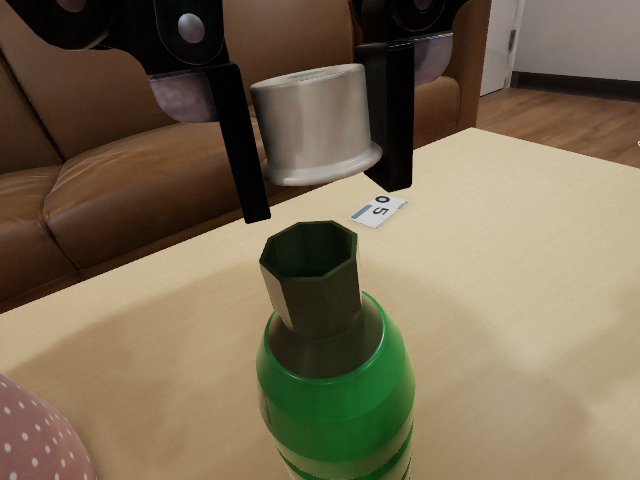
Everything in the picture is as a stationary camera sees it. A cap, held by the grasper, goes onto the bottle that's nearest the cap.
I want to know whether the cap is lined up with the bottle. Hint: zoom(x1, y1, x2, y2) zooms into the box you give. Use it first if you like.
zoom(170, 30, 490, 350)
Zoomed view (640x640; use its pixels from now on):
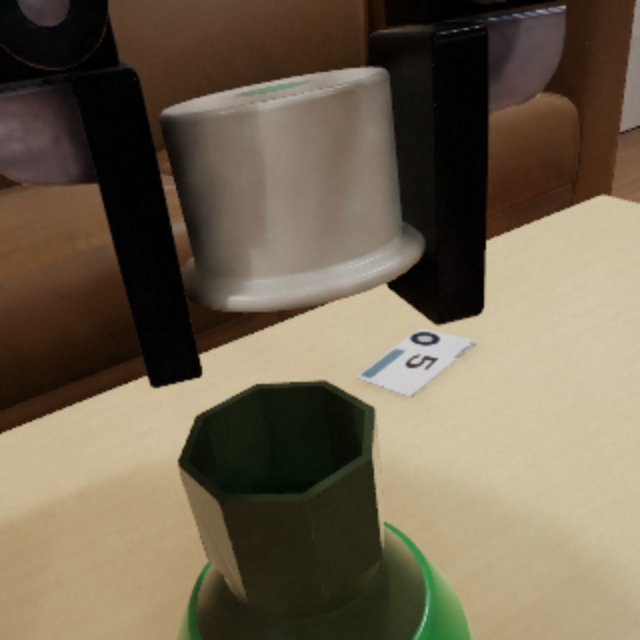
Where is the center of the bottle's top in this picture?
(278, 434)
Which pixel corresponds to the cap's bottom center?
(301, 264)
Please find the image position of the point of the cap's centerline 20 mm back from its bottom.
(275, 117)
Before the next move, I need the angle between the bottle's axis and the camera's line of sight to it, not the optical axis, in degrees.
53°
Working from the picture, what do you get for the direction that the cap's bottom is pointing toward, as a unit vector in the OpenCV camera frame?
[0.17, 0.85, 0.50]
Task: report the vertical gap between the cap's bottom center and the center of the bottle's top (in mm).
18.0 mm
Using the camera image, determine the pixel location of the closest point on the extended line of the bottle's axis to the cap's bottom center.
(255, 323)
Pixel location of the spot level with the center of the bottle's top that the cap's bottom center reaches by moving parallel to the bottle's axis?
(316, 368)
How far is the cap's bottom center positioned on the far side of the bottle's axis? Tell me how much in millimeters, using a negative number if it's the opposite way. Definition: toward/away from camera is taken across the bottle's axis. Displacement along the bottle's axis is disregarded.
15.9
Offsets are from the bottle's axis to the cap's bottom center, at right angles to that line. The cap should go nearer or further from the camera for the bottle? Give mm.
Nearer, 15.9 mm.
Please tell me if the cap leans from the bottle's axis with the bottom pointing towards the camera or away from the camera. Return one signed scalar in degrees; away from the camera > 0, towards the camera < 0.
-5
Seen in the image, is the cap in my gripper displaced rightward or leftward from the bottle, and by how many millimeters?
Rightward, 7.5 mm
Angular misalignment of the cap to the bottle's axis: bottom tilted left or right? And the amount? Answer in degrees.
Right, 1°
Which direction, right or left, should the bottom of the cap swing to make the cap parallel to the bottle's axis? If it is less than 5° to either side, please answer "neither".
neither
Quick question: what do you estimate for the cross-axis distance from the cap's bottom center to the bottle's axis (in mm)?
17.5 mm
